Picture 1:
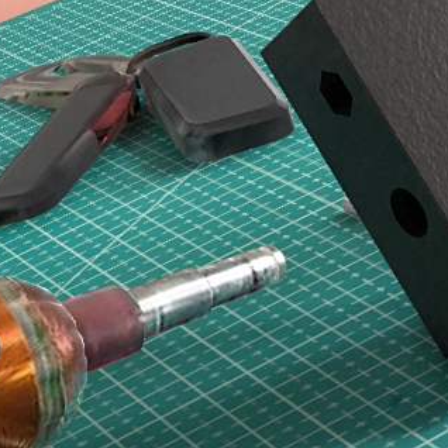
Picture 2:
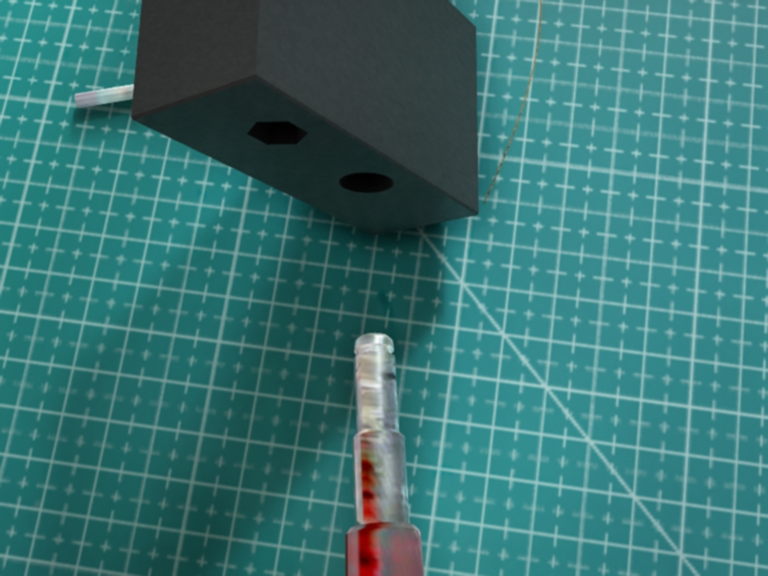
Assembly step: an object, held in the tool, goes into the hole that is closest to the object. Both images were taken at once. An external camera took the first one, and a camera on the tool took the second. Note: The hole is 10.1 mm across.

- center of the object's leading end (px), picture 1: (276, 262)
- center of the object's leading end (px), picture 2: (373, 338)
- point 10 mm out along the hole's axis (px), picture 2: (365, 233)
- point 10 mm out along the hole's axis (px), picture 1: (367, 236)
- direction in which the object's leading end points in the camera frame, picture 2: [-0.05, -0.90, 0.43]
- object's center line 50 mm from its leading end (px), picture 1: (36, 351)
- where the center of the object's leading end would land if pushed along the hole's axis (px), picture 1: (409, 187)
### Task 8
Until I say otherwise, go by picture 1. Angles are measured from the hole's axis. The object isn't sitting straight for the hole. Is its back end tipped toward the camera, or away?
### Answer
Toward
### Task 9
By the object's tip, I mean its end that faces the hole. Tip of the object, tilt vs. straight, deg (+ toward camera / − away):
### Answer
-9°
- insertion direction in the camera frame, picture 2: [0.01, -0.97, 0.26]
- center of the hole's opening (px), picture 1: (408, 212)
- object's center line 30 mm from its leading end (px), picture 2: (381, 515)
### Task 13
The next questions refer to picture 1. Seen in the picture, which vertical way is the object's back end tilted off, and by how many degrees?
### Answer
Up, 7°
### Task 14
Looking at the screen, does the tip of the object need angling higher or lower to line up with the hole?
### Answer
Higher
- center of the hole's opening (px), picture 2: (366, 182)
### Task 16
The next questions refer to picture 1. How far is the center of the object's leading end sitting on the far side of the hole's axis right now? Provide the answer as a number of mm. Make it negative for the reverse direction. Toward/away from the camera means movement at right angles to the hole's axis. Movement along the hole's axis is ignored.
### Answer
-5
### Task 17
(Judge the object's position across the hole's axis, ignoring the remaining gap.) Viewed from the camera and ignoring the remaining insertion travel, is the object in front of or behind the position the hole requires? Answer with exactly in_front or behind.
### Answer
in_front
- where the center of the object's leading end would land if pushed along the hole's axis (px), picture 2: (376, 170)
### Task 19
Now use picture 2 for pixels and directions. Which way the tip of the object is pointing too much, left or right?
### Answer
It points too much to the left.
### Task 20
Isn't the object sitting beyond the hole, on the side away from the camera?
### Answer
No
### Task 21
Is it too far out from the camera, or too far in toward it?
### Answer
Too far in toward the camera, 6 mm.
